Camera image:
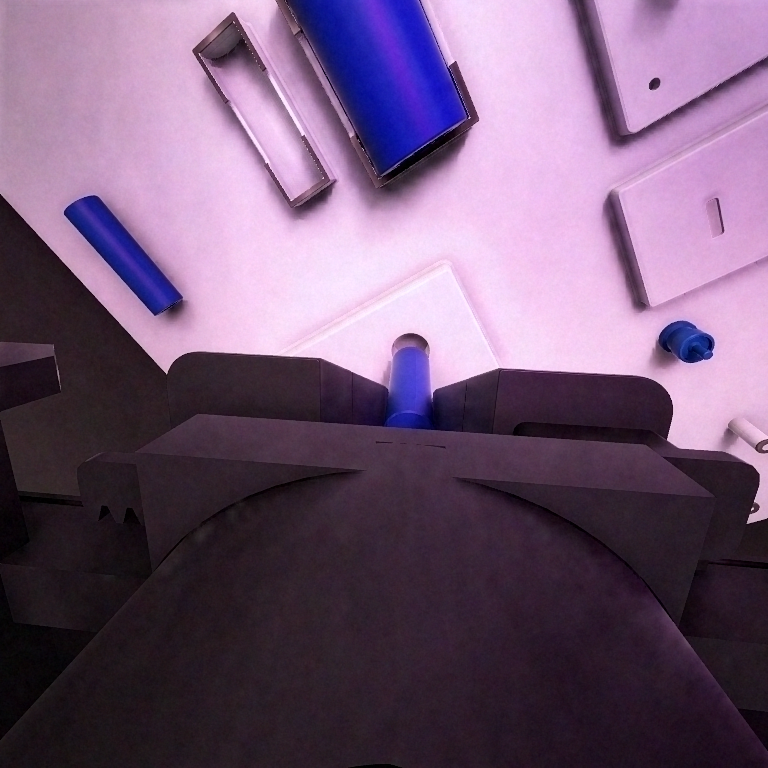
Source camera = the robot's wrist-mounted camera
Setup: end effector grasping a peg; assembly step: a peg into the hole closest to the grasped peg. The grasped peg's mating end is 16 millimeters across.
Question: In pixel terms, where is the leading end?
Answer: (410,363)
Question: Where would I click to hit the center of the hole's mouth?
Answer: (410,351)
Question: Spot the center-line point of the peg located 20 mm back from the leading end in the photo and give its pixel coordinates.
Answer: (409,386)
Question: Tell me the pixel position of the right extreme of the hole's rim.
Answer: (429,351)
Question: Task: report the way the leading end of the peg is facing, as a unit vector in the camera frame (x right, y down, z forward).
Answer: [0.07, -0.49, 0.87]
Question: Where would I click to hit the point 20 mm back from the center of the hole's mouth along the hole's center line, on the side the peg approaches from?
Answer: (409,371)
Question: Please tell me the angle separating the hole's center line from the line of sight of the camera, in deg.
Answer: 23.9
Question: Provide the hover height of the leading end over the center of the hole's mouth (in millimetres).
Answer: 8.2
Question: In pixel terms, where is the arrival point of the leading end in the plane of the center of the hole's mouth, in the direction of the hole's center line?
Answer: (410,355)
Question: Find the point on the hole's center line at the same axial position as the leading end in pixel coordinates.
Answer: (410,359)
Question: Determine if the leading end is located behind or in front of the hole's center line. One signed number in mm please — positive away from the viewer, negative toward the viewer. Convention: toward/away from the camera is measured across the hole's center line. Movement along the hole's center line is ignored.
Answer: 1.9
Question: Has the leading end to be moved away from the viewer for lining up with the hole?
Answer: No
